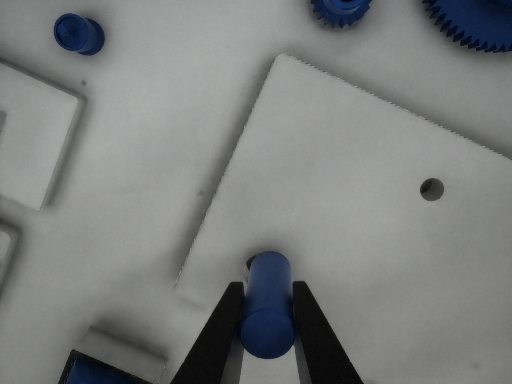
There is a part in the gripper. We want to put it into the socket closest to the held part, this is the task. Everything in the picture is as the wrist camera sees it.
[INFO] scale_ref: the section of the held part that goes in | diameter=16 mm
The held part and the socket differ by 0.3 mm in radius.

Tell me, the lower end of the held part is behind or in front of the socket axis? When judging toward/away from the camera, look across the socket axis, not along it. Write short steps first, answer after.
Leading end at (270, 269), socket at (264, 272)
Gap along the axis ≈ 5.6 mm
Pushed straight in, it lands at (270, 264)
Its miss has a component of 8.4 px toward the viewer
Scale that way ≈ 2.32 px/mm
Offset = 8.4 / 2.32 = 3.6 mm
=> in front
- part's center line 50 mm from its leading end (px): (267, 333)
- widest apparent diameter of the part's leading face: 41 px
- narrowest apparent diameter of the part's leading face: 38 px
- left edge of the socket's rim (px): (243, 271)
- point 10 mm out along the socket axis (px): (263, 282)
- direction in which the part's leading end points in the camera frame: [0.05, -0.19, 0.98]
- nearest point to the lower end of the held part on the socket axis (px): (263, 278)
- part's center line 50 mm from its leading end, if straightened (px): (268, 335)
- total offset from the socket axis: 4.4 mm
